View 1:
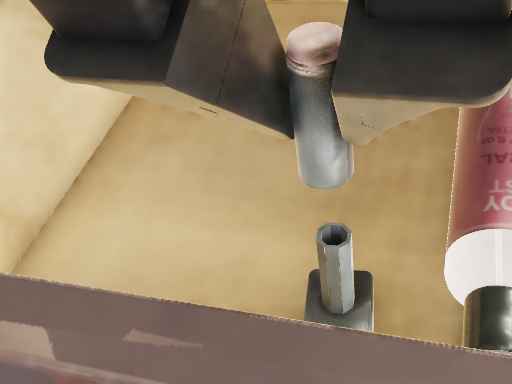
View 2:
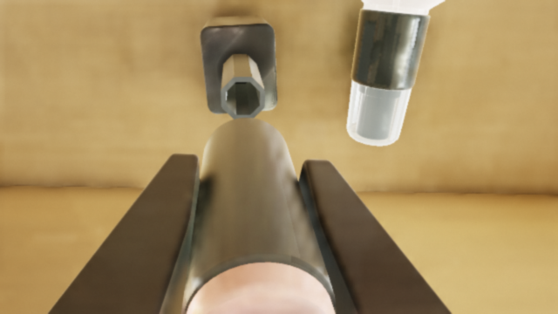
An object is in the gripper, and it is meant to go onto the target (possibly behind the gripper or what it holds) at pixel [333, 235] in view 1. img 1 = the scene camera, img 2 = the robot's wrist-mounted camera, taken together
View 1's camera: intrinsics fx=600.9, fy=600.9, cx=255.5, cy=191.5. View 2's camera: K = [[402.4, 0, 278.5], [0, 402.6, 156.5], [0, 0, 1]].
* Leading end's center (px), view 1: [326, 170]
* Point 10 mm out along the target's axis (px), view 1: [332, 215]
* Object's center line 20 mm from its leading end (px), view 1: [322, 119]
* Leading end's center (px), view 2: [246, 158]
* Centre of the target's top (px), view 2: [243, 98]
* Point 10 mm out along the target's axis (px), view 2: [244, 109]
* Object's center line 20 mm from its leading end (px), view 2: [250, 208]
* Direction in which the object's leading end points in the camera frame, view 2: [-0.11, -0.39, 0.91]
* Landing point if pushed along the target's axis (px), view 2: [242, 110]
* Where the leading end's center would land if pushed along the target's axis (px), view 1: [331, 241]

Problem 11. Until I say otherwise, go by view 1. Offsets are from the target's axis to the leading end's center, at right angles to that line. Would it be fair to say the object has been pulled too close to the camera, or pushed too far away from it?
pulled

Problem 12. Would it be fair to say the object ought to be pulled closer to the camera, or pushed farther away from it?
pushed

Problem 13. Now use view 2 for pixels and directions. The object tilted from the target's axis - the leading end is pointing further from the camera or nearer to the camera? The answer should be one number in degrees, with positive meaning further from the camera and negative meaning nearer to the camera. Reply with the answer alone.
0
